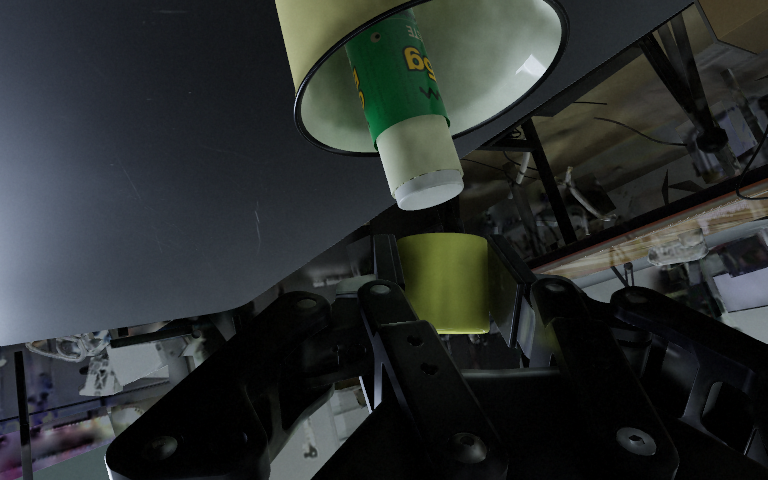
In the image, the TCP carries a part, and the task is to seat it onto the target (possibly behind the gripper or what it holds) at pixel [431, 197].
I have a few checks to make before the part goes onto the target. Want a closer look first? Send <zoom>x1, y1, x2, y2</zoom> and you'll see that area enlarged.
<zoom>350, 140, 580, 370</zoom>
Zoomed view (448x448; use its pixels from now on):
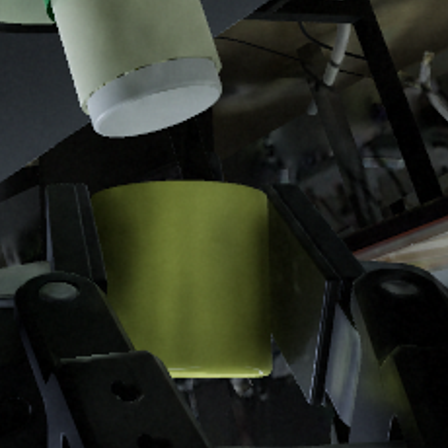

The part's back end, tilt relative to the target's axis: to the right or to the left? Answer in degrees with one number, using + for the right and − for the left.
-15.7

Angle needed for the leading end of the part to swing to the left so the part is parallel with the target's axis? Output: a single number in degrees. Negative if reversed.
15.7

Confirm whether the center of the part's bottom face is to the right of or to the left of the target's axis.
left

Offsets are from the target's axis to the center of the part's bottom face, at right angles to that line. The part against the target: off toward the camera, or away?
toward the camera

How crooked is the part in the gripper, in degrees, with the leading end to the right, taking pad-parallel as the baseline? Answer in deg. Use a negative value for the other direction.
1.8
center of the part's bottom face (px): [177, 199]
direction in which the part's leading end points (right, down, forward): [0.01, -0.98, 0.21]
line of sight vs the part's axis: 78.3°
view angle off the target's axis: 73.6°
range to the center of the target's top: 18.2 cm
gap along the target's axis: 18.6 mm
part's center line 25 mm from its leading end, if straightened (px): [220, 340]
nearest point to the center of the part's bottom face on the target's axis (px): [188, 206]
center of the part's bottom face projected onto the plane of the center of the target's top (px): [147, 100]
